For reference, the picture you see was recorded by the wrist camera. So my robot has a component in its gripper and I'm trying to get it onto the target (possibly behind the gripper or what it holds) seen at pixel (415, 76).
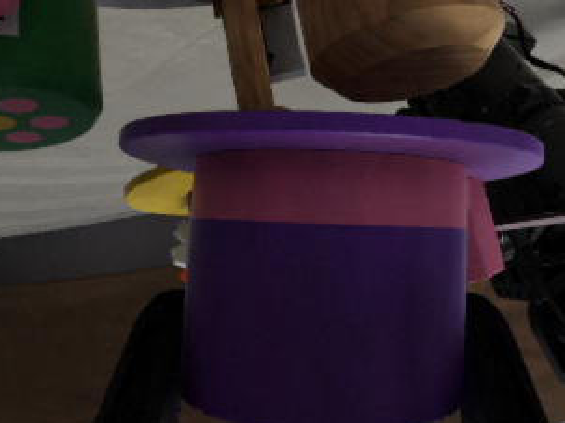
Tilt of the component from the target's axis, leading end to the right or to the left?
Right
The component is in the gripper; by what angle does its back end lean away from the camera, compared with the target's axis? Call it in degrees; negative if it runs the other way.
+3
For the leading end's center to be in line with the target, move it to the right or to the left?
Right
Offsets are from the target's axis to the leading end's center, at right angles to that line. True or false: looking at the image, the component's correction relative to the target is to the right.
True
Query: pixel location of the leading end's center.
(331, 152)
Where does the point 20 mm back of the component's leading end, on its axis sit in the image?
(326, 261)
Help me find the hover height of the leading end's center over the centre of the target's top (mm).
10.3
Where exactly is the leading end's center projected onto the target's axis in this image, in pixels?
(429, 128)
